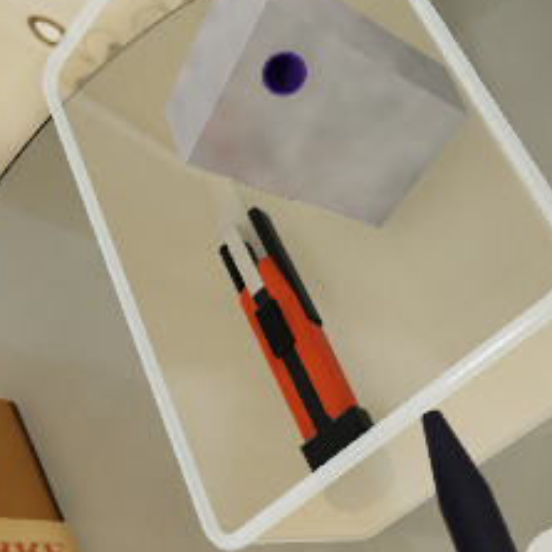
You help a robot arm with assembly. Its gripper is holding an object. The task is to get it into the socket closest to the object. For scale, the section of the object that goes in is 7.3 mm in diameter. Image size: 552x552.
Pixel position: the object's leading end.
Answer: (429, 411)
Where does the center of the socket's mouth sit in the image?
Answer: (284, 74)
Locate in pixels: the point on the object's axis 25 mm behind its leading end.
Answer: (477, 529)
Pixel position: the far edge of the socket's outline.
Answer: (291, 91)
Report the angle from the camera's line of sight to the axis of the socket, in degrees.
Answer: 40°
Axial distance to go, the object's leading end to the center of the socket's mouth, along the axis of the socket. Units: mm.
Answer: 90 mm
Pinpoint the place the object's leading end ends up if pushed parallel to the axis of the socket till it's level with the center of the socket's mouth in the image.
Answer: (281, 65)
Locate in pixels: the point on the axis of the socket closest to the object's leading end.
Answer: (430, 416)
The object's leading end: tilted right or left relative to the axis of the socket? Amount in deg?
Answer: Right, 1°
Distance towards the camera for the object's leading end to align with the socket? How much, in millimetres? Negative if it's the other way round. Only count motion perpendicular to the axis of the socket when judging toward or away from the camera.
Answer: -2
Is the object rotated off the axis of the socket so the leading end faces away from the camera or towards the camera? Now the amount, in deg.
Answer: Away, 5°
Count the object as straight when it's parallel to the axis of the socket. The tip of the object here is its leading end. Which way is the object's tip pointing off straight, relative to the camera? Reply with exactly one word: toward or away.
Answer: away
